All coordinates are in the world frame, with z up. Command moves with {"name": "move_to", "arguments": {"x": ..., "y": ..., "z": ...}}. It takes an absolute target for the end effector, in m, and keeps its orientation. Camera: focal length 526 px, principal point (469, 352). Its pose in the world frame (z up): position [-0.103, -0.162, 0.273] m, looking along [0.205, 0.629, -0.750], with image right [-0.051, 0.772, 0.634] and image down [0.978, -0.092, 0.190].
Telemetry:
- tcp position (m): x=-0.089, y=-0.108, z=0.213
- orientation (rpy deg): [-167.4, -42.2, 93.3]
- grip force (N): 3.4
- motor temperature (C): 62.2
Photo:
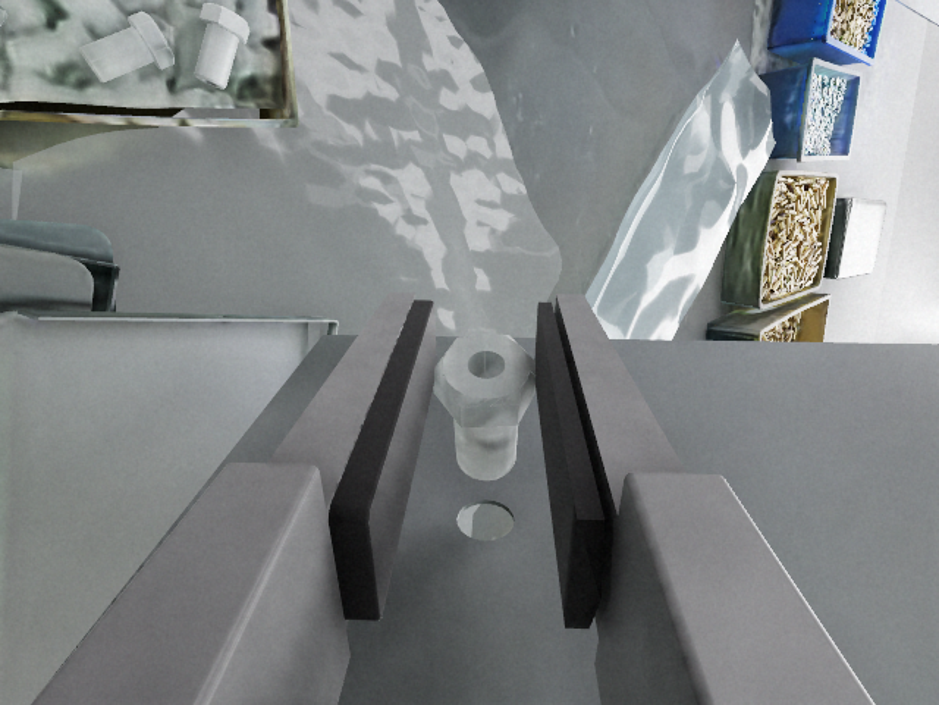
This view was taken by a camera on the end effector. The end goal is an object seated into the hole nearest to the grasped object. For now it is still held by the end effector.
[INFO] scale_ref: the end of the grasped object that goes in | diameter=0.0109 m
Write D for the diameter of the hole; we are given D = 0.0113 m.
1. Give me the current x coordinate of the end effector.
-0.089
